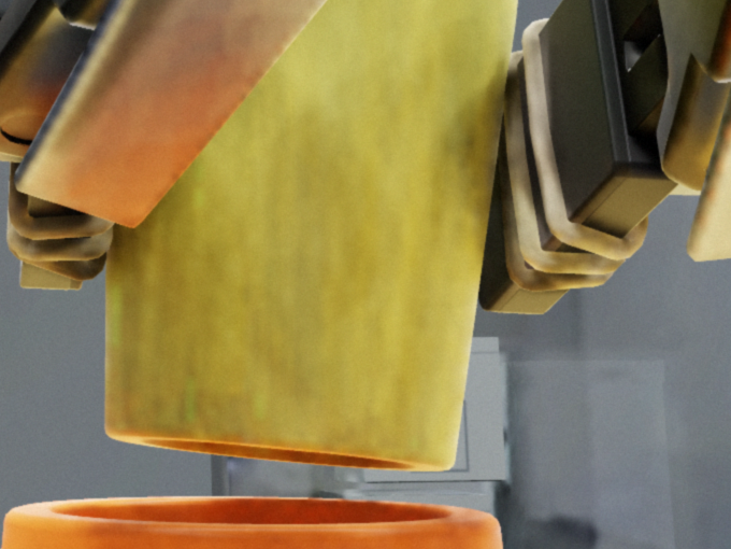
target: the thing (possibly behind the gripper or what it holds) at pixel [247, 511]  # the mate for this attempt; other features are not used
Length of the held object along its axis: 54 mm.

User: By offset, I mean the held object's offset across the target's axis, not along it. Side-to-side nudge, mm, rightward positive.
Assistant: -3 mm

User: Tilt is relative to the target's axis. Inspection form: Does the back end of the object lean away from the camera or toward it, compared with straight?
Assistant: The back end leans 4° away from the camera.

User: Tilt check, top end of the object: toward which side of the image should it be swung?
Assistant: Left

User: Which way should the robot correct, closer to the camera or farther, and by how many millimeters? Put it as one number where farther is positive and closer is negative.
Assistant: -4 mm

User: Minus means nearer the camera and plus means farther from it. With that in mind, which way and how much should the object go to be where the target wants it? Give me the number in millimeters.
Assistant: -4 mm

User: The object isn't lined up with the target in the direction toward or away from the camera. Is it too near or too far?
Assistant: Too far
